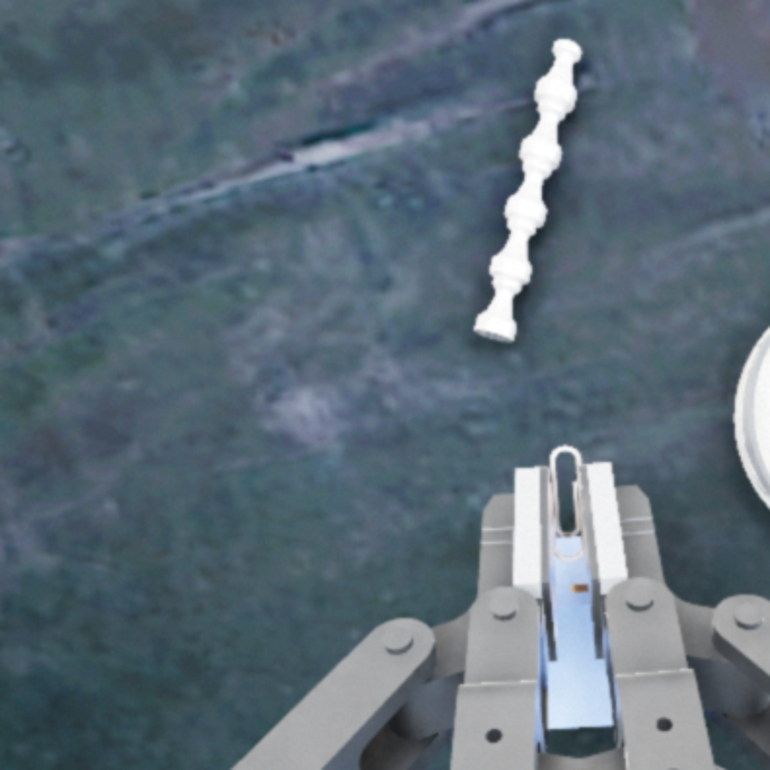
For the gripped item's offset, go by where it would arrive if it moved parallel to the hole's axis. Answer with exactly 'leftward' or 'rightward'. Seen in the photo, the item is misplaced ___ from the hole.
leftward
